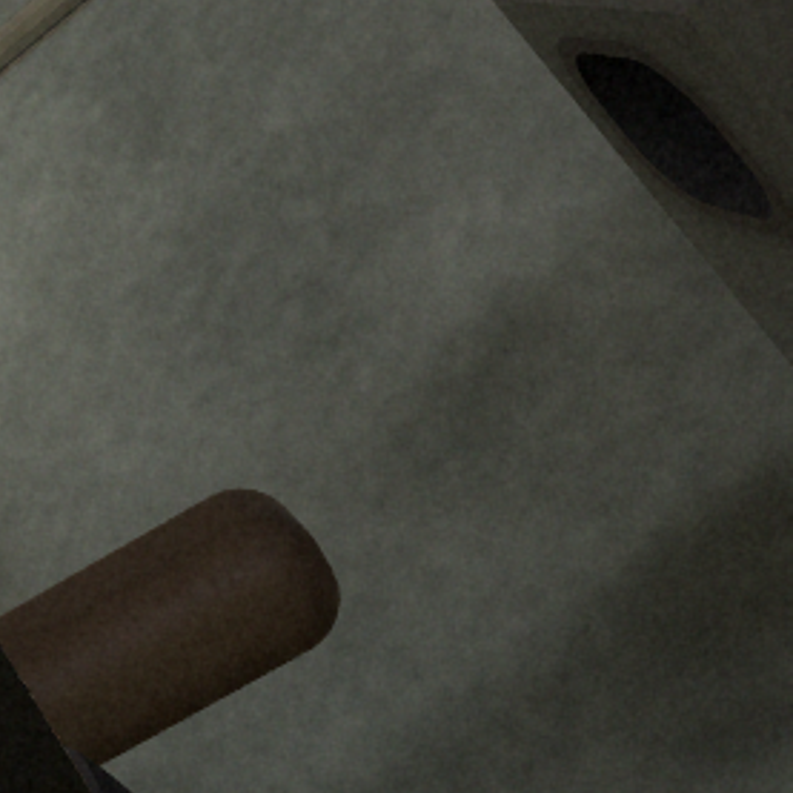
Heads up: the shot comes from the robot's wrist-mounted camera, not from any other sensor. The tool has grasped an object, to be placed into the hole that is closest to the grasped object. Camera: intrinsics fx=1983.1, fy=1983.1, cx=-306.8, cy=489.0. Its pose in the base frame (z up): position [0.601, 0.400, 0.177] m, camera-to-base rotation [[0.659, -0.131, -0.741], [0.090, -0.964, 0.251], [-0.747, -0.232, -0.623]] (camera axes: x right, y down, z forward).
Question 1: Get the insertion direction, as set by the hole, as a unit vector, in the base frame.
[0.73, 0.63, -0.26]

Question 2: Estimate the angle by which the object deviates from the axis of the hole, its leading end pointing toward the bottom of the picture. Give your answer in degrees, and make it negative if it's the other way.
10

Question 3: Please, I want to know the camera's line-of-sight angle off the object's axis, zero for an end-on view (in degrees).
86

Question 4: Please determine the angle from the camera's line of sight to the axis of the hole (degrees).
77

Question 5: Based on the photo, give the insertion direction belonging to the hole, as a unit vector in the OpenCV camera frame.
[0.73, -0.65, -0.22]

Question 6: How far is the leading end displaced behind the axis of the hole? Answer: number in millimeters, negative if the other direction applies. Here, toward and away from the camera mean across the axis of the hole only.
13.2

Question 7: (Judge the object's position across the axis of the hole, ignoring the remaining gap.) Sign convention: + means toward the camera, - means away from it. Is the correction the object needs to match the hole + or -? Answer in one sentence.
The correction is +.

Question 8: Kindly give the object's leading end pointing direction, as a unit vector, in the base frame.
[0.75, 0.52, -0.41]

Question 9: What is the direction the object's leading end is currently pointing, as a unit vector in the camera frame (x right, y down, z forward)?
[0.84, -0.51, -0.17]

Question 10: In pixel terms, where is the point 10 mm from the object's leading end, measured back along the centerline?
(178, 616)

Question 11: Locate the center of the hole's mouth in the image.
(669, 134)

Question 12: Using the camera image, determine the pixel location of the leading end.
(311, 541)

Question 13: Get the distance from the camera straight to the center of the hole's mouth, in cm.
12.8 cm

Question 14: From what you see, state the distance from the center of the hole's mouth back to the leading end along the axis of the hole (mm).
30.2

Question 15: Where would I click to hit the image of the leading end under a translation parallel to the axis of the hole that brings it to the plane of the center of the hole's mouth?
(694, 234)
